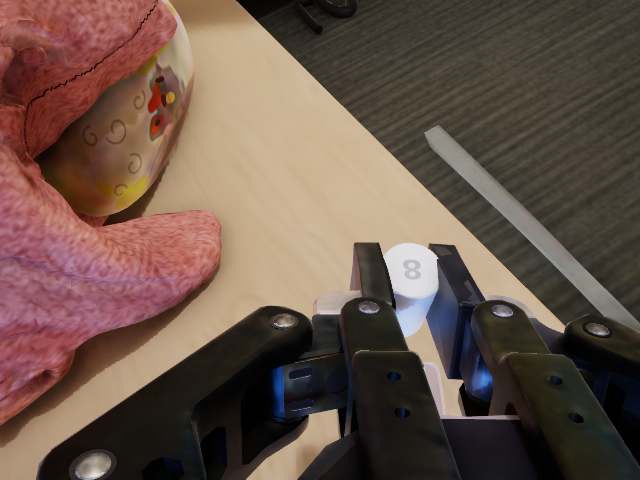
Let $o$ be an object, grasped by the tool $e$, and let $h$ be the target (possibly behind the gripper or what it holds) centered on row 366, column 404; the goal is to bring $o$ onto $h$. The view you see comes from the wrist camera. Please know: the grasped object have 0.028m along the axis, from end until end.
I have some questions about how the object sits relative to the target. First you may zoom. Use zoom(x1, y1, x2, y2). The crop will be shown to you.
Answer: zoom(300, 220, 470, 390)
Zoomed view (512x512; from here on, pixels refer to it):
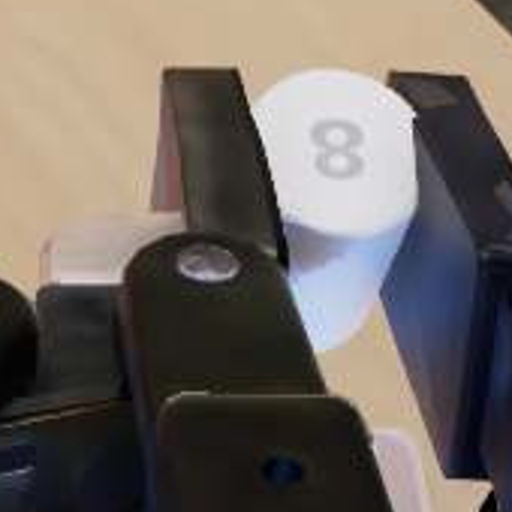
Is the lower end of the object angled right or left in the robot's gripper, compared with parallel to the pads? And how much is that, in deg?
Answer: 0°
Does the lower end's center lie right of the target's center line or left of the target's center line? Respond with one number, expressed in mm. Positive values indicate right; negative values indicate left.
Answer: -1
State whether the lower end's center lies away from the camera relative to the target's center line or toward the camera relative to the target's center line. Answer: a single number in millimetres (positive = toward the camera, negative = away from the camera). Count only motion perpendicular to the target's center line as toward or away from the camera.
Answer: -5
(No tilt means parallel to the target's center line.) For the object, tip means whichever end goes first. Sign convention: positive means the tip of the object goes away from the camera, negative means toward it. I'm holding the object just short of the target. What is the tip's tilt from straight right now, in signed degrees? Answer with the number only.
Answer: 5
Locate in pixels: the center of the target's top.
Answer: (315, 440)
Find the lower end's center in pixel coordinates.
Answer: (289, 273)
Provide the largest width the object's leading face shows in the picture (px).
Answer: 176
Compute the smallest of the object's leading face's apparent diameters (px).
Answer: 157
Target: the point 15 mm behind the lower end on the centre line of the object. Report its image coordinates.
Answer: (314, 210)
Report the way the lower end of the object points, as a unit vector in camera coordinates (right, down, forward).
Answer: [-0.04, 0.51, 0.86]
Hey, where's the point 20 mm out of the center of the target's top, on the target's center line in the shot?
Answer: (306, 366)
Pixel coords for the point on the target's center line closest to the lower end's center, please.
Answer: (300, 316)
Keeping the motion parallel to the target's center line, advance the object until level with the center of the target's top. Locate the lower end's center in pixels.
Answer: (305, 401)
